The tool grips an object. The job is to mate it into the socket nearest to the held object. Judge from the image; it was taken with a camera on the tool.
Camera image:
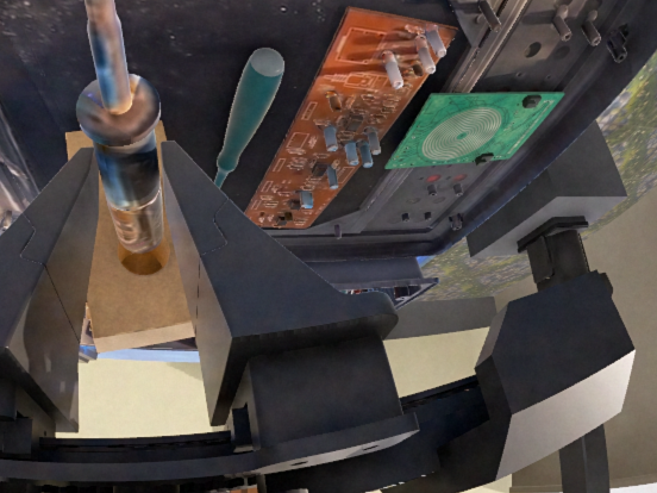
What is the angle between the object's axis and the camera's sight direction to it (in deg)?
22 degrees

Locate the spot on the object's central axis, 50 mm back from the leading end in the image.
(129, 169)

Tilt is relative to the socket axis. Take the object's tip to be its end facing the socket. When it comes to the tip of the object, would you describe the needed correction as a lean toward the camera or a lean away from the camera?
Toward

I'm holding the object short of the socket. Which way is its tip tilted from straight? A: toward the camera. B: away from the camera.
B

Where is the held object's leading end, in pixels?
(140, 233)

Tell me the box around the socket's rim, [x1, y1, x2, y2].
[117, 226, 169, 275]

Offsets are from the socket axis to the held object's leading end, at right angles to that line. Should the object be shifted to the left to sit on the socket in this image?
No

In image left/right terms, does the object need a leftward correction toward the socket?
No

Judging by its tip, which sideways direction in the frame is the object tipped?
Right

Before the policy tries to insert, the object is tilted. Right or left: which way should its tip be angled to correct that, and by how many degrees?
Left, 6 degrees

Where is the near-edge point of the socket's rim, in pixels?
(140, 275)

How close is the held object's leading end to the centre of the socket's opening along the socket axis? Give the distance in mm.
19 mm

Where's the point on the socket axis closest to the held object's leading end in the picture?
(145, 232)

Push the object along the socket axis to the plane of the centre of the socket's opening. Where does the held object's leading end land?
(139, 250)
